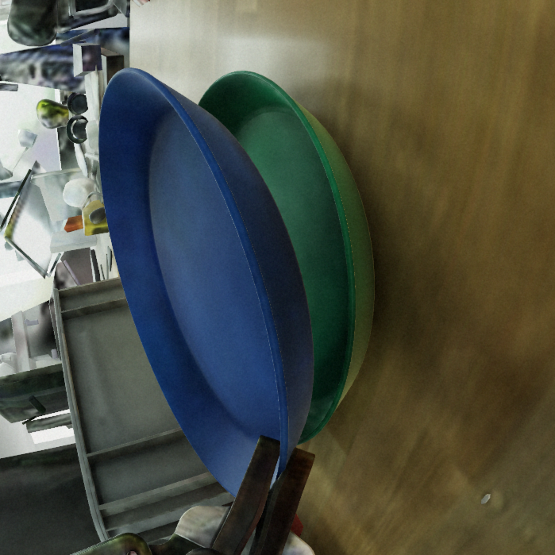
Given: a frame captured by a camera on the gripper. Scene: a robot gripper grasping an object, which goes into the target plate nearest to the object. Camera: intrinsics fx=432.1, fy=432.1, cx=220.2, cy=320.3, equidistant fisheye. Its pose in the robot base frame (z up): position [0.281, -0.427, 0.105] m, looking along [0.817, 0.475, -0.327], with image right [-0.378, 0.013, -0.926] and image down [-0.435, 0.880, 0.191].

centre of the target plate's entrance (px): (234,263)
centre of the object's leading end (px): (210,282)
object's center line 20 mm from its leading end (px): (168,296)
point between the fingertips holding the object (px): (284,456)
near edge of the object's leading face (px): (305,271)
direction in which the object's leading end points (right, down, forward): [0.89, -0.32, 0.33]
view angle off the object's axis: 70°
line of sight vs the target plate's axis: 68°
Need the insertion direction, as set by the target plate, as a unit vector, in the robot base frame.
[0.00, 0.00, -1.00]
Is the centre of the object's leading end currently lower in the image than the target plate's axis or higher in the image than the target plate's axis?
lower
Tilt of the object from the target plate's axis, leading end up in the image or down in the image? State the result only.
up
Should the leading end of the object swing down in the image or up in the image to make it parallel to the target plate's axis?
down
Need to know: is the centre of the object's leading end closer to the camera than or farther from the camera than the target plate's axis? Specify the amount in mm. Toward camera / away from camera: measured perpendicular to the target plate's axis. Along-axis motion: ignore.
closer, 20.5 mm
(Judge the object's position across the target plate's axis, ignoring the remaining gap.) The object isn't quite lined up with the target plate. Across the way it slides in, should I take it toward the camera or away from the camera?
away
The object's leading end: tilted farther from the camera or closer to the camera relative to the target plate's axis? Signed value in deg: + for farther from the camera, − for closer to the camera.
1
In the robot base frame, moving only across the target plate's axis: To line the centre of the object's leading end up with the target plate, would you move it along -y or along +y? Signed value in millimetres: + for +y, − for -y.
1.8
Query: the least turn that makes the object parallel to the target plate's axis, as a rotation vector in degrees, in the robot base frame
[6, 4, 0]
